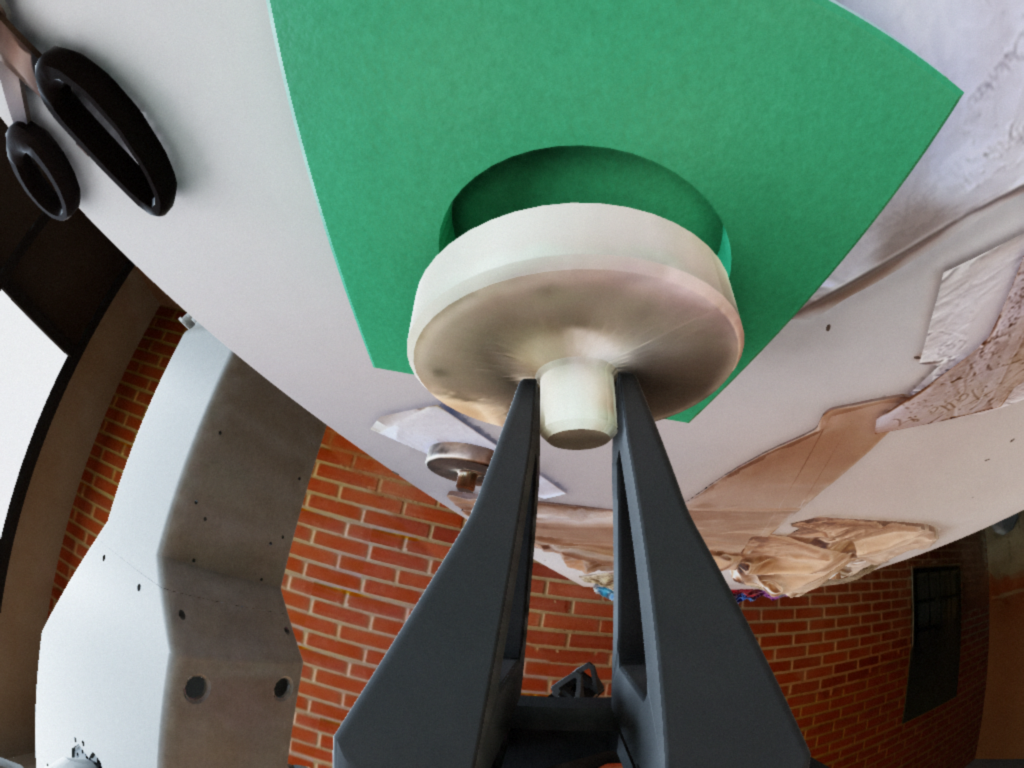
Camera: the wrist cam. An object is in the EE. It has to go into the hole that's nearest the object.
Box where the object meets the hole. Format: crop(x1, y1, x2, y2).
crop(290, 0, 890, 600)
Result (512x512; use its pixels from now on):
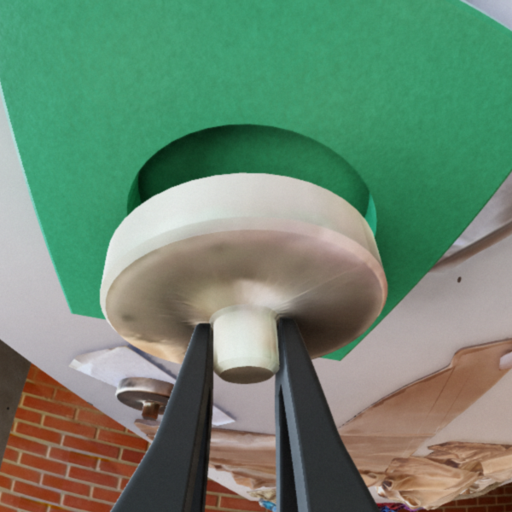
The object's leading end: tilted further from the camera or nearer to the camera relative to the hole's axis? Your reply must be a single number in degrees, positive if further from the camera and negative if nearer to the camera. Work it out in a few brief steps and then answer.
If it were straight, the object would be seen about 53° from end-on
It's seen about 55° from end-on
Its tail end leans 55 - 53 = 2° further from the camera, so its leading end points nearer to the camera
So: -2
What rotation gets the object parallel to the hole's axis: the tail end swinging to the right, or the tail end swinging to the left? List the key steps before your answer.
Leading end at (242, 273)
20 mm back along its center line: (245, 345)
If it were straight, that would be at (235, 343)
The difference has a component of 10.5 px to the right
At about 4.32 px/mm, that's 10.5 / 4.32 = 2.4 mm
Its tail end leans asin(2.4 / 20) = 7° that way, so its leading end points to the left
So: left
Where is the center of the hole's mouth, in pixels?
(250, 233)
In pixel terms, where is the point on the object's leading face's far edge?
(236, 332)
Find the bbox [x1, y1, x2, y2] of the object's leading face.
[107, 168, 375, 332]
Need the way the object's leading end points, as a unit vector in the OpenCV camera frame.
[0.03, -0.89, 0.45]
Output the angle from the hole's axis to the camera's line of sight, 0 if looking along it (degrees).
47
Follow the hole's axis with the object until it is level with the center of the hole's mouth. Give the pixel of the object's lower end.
(246, 232)
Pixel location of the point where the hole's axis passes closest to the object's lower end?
(246, 274)
